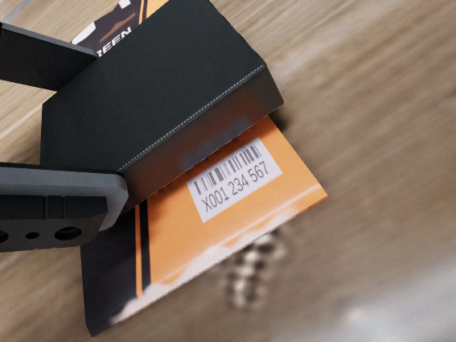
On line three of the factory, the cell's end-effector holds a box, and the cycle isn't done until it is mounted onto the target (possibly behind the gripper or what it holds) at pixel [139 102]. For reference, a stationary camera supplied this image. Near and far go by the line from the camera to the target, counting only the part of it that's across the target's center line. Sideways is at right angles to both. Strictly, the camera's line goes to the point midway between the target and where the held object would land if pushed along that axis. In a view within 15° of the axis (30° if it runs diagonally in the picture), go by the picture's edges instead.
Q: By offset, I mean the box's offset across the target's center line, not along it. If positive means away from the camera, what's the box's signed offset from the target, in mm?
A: -25 mm
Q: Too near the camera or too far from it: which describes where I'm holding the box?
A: Too near the camera.
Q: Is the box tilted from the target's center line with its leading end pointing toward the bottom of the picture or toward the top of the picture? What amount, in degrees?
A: up, 1 deg
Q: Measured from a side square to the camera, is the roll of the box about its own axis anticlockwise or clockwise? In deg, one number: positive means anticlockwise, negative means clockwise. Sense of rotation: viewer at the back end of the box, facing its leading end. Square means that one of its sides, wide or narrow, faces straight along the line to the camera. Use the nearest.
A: -19
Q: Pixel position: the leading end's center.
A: (155,116)
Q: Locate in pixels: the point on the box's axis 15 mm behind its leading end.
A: (131,95)
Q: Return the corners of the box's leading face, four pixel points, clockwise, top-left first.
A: (75,125), (213,16), (286,103), (83,243)
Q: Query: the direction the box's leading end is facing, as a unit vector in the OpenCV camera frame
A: [0.46, 0.45, 0.77]
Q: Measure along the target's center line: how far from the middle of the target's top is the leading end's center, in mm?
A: 7 mm
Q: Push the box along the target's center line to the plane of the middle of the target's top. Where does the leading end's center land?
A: (165,125)
